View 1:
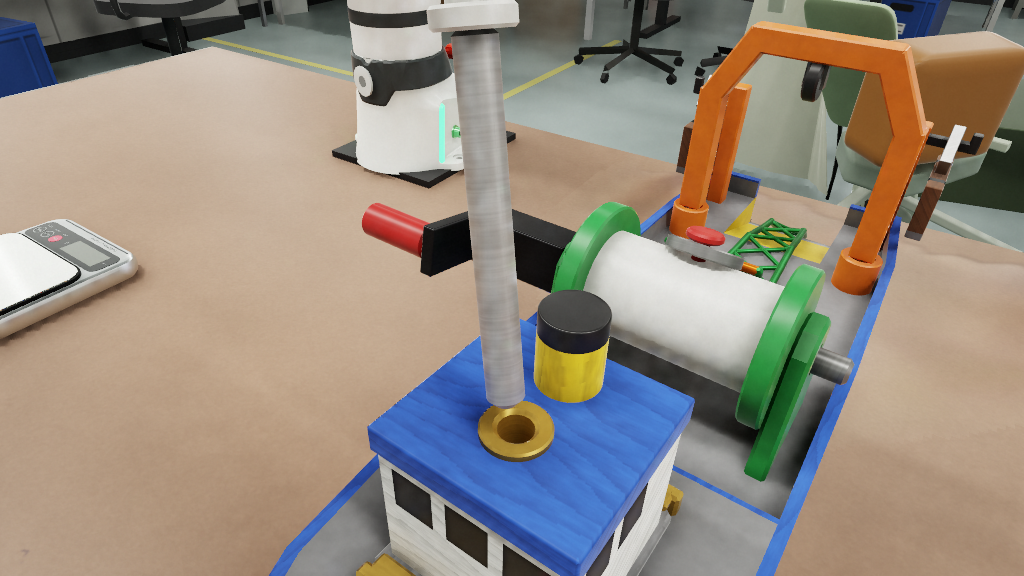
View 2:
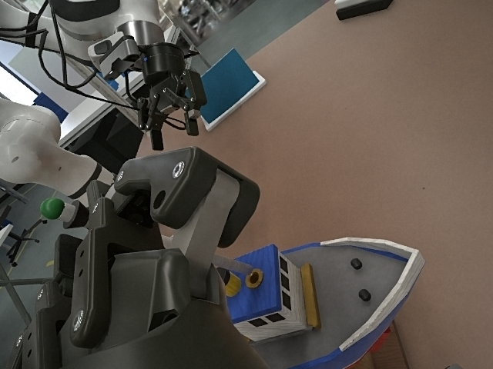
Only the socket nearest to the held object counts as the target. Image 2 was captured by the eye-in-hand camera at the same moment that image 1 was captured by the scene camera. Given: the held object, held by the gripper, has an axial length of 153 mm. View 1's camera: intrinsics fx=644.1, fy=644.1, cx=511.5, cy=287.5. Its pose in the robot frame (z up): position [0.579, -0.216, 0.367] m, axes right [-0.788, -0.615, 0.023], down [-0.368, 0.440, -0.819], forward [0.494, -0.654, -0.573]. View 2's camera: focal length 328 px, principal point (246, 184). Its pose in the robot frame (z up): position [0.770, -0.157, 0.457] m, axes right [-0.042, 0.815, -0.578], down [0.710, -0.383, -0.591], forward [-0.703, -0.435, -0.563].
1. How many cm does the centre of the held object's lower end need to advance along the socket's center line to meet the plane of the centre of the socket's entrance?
1.04 cm
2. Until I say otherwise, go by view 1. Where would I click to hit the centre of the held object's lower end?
(506, 403)
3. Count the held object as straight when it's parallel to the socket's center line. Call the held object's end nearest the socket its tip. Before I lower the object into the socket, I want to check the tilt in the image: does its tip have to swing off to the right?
No
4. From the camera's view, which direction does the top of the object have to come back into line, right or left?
Right
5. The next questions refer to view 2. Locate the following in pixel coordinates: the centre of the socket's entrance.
(253, 278)
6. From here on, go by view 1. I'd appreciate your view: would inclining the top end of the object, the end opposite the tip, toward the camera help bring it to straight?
Yes
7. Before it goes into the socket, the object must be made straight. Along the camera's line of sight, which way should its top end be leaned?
Toward the camera
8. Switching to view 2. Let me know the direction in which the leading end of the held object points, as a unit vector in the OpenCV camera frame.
[0.67, 0.38, 0.64]
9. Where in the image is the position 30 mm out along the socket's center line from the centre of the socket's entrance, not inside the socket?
(230, 261)
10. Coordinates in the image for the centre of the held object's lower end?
(250, 270)
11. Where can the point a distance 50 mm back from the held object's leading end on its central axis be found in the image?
(202, 255)
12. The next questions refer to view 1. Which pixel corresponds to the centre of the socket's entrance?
(516, 425)
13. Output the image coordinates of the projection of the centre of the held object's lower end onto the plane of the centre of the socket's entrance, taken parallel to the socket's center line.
(505, 437)
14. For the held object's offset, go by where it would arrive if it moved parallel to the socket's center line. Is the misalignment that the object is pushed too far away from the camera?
No
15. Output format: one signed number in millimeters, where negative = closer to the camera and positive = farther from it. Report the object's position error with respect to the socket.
-3.5
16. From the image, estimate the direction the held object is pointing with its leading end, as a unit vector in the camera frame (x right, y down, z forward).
[0.07, 0.92, 0.37]
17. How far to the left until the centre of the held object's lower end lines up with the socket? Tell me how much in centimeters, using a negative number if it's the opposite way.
-0.22
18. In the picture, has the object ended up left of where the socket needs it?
Yes
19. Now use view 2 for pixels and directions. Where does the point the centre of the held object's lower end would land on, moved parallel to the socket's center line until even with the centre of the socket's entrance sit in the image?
(257, 276)
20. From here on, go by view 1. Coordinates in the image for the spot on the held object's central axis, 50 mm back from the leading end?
(485, 162)
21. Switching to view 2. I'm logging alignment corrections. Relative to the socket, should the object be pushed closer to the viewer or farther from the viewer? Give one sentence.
It should be pushed farther from the viewer.
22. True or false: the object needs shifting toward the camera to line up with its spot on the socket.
False
